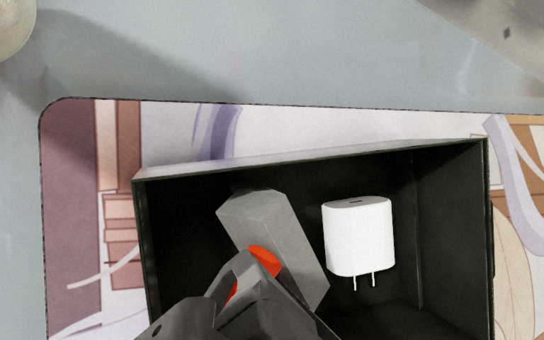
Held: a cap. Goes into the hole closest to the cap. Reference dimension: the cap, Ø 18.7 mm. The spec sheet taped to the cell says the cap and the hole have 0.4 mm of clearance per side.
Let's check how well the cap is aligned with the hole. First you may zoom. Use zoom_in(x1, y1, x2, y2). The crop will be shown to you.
zoom_in(220, 210, 320, 310)
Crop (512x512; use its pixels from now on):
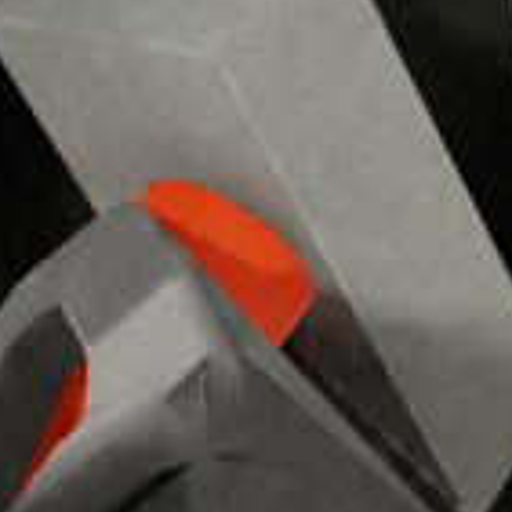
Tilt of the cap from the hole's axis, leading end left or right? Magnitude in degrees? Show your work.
Leading end at [227, 247]
10 mm back along its center line: [168, 332]
If it were straight, that would be at [162, 328]
The difference has a component of 7.2 px right
At about 11.11 px/mm, that's 7.2 / 11.11 = 0.6 mm
Its rear end leans asin(0.6 / 10) = 3° that way, so its leading end points left
Final answer: left, 3 deg
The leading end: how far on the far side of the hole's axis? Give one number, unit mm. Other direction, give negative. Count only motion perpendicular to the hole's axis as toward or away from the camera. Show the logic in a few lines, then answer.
Leading end at [227, 247], hole at [225, 252]
Gap along the axis ≈ 0.7 mm
Pushed straight in, it lands at [231, 242]
Its miss has a component of 11.6 px closer to the camera
Scale that way ≈ 4.31 px/mm
Offset = 11.6 / 4.31 = 2.7 mm
Final answer: -2.7
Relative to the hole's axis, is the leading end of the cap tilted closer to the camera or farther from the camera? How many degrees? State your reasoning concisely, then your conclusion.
If it were straight, the cap would be seen about 66° from end-on
It's seen about 67° from end-on
Its rear end leans 67 - 66 = 1° farther from the camera, so its leading end points closer to the camera
Final answer: closer, 1 deg
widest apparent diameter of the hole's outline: 205 px
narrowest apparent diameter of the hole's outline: 82 px
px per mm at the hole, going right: 10.6
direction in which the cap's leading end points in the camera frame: [0.52, -0.64, 0.57]
